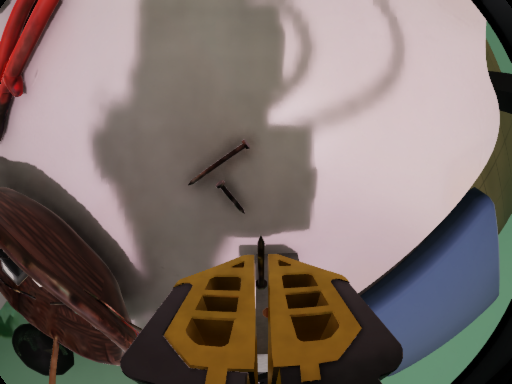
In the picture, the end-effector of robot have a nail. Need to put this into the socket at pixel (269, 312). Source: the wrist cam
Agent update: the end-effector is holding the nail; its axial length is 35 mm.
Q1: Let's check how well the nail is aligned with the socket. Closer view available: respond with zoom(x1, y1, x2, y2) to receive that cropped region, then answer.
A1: zoom(200, 220, 320, 340)
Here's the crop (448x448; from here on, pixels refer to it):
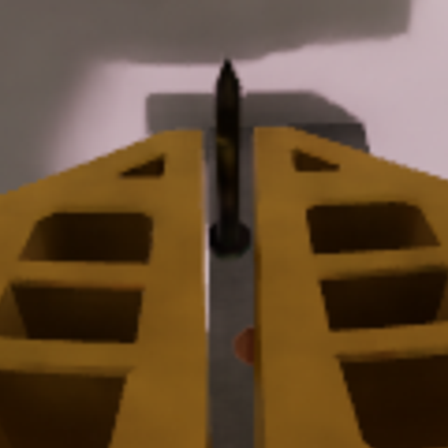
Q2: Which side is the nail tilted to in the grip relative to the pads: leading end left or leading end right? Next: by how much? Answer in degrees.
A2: 0°
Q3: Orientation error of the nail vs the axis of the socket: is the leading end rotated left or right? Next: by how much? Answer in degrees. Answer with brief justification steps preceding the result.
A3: Leading end at [228, 242]
30 mm back along its center line: [227, 90]
If it were straight, that would be at [226, 67]
The difference has a component of 1.8 px right
At about 9.28 px/mm, that's 1.8 / 9.28 = 0.2 mm
Its back end leans asin(0.2 / 30) = 0° that way
Answer: 0°
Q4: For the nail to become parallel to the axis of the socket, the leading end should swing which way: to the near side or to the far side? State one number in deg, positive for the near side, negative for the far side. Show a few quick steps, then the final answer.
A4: If it were straight, the nail would be seen about 40° from end-on
It's seen about 33° from end-on
Its back end leans 40 - 33 = 7° to the near side, so its leading end points to the far side
Answer: 7
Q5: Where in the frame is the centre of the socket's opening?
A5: [257, 345]
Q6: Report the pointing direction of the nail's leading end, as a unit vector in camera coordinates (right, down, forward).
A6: [0.02, 0.84, 0.54]
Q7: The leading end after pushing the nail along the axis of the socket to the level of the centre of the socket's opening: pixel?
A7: [229, 327]
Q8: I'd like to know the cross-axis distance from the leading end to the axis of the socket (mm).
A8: 5.4
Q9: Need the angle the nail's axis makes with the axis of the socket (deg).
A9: 7
